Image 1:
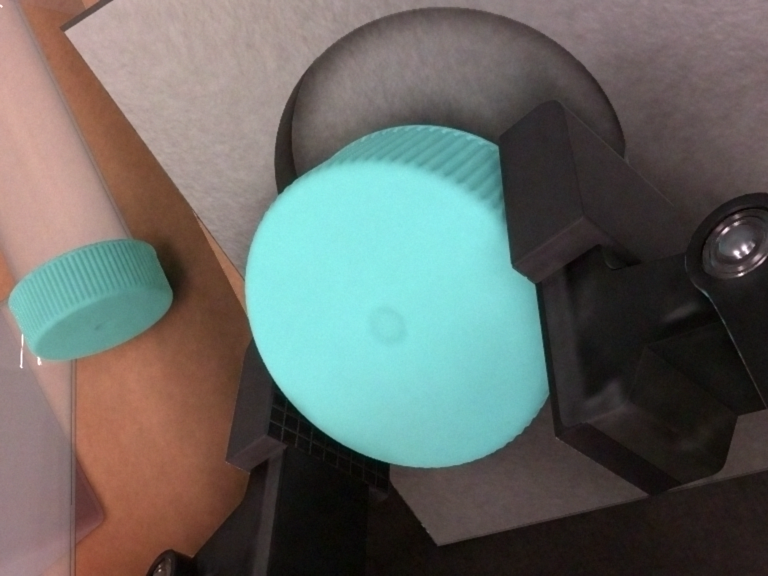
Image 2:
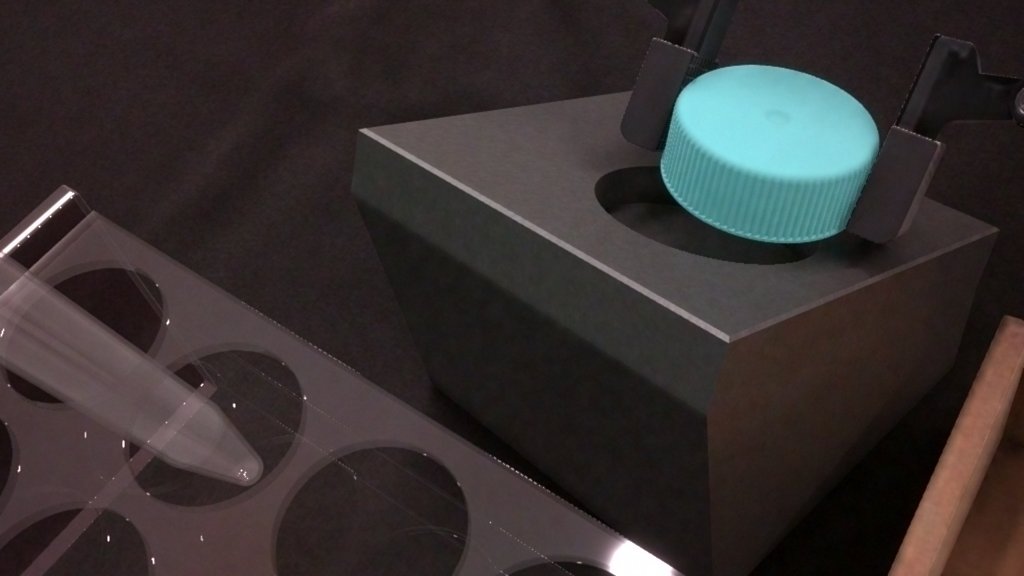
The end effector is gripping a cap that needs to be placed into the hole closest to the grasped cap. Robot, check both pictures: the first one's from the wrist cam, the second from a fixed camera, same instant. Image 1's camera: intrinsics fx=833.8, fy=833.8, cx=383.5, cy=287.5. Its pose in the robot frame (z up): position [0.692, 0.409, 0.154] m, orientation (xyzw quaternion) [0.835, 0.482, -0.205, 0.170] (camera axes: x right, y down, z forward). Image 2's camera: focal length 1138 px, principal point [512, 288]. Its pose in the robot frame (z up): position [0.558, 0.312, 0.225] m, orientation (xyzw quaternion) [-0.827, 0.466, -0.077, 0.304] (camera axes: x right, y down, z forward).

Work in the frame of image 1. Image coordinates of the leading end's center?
[430, 280]
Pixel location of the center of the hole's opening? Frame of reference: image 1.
[445, 186]
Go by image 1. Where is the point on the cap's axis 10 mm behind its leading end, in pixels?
[396, 315]
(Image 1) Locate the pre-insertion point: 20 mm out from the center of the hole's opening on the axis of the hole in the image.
[421, 283]
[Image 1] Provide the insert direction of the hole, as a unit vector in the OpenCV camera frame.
[0.17, -0.55, 0.81]
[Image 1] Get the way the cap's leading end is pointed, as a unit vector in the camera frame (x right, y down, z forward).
[0.40, -0.37, 0.84]
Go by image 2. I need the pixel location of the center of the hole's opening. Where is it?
[707, 211]
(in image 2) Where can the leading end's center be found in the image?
[761, 178]
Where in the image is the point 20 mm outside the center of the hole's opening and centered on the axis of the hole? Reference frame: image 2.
[737, 102]
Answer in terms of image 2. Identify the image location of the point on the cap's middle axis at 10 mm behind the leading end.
[774, 130]
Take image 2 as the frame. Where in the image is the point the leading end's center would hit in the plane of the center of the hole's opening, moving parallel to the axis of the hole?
[750, 215]
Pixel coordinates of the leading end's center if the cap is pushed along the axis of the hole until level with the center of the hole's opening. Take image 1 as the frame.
[438, 247]
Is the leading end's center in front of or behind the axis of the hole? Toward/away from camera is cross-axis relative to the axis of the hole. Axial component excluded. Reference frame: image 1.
Behind
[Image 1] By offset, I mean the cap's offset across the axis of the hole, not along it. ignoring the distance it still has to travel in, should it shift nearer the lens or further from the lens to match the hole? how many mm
nearer the lens, 8.2 mm
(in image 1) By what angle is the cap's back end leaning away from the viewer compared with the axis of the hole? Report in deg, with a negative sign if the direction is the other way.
-7
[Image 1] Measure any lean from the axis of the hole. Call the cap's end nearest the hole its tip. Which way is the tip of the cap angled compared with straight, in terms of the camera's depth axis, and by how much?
Away from the camera, 7°
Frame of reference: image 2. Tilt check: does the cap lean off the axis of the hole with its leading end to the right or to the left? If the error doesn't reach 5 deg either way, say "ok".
ok
